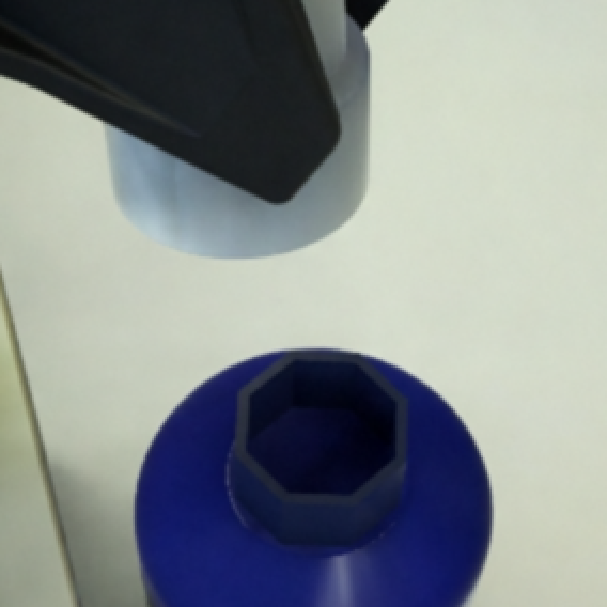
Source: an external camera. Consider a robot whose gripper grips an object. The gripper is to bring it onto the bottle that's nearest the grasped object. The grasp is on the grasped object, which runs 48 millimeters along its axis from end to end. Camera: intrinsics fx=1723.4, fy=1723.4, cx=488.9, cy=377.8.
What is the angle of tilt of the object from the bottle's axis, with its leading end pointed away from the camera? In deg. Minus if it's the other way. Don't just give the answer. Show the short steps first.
If it were straight, the object would be seen about 35° from end-on
It's seen about 51° from end-on
Its back end leans 51 - 35 = 16° farther from the camera, so its leading end points closer to the camera
Final answer: -16
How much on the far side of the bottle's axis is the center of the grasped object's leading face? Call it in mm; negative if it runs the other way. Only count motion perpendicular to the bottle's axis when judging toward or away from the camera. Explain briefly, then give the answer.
Leading end at (241, 177), bottle at (321, 426)
Gap along the axis ≈ 37.4 mm
Pushed straight on, it lands at (243, 338)
Its miss has a component of 85.7 px farther from the camera
Scale that way ≈ 6.75 px/mm
Offset = 85.7 / 6.75 = 12.7 mm
Final answer: +12.7
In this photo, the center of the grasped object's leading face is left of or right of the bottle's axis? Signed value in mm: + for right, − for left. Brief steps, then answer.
Leading end at (241, 177), bottle at (321, 426)
Gap along the axis ≈ 37.4 mm
Pushed straight on, it lands at (243, 338)
Its miss has a component of 80.6 px left
Scale that way ≈ 7.69 px/mm
Offset = 80.6 / 7.69 = 10.5 mm
Final answer: -10.5
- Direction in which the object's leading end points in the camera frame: [-0.06, 0.70, 0.71]
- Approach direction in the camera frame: [-0.12, 0.47, 0.88]
